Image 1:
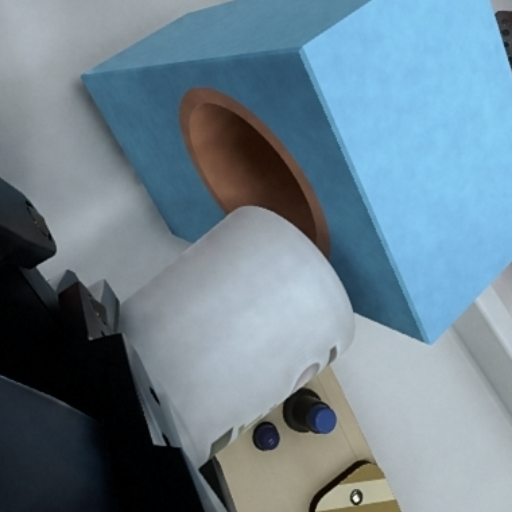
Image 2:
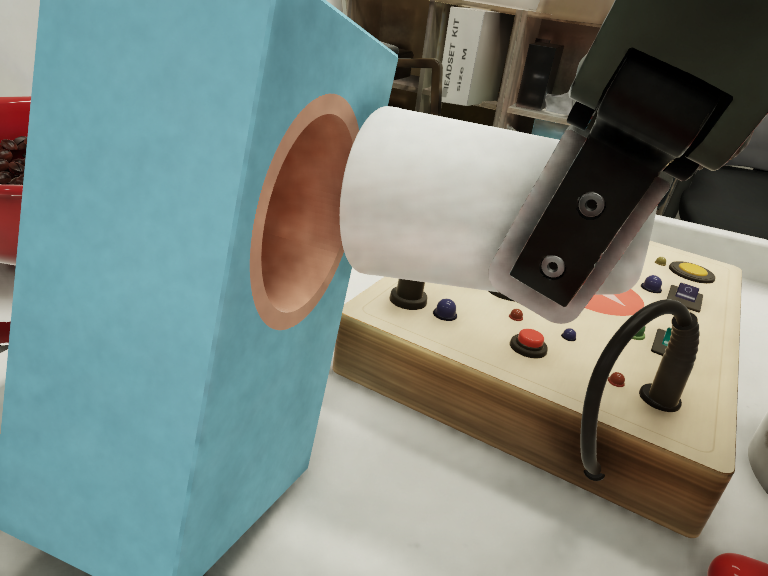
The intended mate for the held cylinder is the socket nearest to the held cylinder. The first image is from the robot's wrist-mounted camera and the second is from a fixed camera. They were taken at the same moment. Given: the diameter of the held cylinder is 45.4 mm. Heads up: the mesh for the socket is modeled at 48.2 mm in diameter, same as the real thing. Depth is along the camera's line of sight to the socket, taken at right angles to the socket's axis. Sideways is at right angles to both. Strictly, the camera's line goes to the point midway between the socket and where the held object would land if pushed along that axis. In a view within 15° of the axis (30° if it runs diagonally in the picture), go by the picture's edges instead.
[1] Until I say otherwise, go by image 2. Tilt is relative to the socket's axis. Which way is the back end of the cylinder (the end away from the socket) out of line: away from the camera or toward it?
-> Toward it
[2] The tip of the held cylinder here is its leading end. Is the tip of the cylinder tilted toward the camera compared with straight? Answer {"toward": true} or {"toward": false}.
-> {"toward": false}
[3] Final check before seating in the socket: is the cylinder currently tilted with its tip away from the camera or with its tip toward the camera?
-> It is tilted with its tip 6° away from the camera.
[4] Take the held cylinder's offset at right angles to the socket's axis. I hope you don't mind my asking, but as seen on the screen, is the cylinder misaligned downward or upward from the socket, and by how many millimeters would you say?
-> Upward, 10 mm
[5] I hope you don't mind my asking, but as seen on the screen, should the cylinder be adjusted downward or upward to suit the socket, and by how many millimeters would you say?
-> Downward, 10 mm
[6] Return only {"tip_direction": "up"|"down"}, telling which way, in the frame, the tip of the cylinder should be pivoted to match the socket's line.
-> {"tip_direction": "up"}
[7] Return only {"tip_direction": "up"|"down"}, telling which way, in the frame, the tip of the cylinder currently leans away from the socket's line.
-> {"tip_direction": "down"}
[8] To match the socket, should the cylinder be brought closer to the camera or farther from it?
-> Closer
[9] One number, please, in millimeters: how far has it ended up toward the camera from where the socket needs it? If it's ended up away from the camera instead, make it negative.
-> -24 mm
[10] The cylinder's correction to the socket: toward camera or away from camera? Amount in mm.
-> Toward camera, 24 mm.
